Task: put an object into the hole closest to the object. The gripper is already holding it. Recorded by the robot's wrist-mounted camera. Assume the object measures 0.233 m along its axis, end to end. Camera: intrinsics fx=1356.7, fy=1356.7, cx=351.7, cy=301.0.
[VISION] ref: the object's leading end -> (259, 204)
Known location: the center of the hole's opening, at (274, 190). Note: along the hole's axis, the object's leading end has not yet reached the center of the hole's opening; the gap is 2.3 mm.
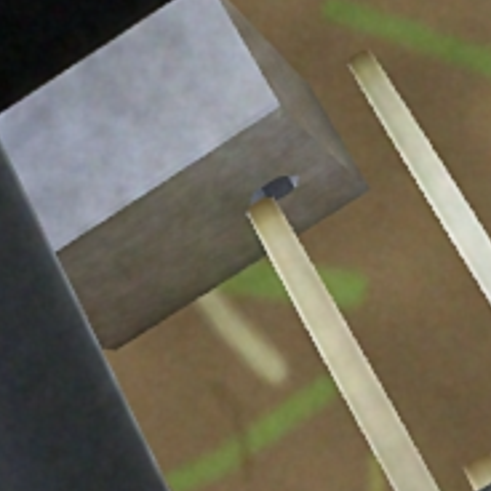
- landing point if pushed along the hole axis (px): (251, 190)
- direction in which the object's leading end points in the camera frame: [-0.49, -0.84, 0.24]
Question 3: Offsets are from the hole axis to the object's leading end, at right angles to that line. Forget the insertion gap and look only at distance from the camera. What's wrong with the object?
Too close to the camera.
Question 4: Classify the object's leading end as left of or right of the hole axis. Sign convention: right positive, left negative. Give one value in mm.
-2.7
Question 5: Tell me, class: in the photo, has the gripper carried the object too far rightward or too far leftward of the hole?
It has carried it too far leftward.
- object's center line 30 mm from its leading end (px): (371, 398)
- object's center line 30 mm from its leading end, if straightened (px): (368, 399)
